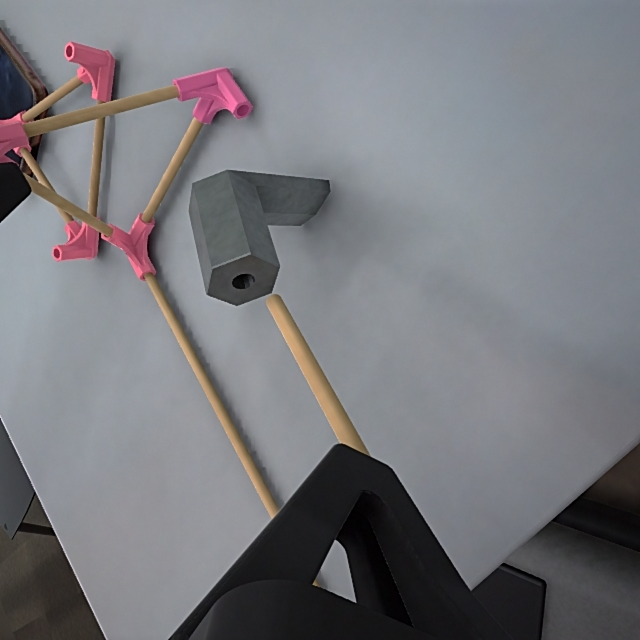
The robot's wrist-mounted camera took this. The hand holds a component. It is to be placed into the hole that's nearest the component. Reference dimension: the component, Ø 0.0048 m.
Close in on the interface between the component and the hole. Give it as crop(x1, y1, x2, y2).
crop(200, 220, 390, 410)
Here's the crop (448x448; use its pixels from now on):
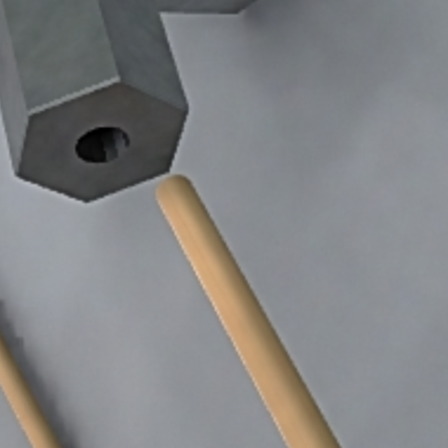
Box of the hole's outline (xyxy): [75, 126, 129, 163]
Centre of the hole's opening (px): [102, 145]
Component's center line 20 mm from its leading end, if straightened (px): [210, 319]
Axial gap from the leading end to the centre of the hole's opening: 0.51 cm
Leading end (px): [172, 188]
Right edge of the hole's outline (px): [129, 137]
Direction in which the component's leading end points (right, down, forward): [-0.39, -0.63, 0.68]
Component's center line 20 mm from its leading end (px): [230, 293]
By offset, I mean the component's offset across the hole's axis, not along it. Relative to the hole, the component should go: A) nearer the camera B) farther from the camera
A
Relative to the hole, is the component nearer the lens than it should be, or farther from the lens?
Farther
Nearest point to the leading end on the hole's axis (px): [110, 176]
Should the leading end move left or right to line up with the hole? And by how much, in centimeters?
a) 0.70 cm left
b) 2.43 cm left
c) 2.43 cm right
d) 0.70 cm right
a
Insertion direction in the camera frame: [-0.27, -0.79, 0.56]
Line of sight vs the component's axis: 44°
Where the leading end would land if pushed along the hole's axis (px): [163, 157]
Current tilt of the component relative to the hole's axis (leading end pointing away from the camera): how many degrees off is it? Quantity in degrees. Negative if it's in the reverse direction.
10
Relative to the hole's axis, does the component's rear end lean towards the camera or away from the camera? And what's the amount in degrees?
10° towards
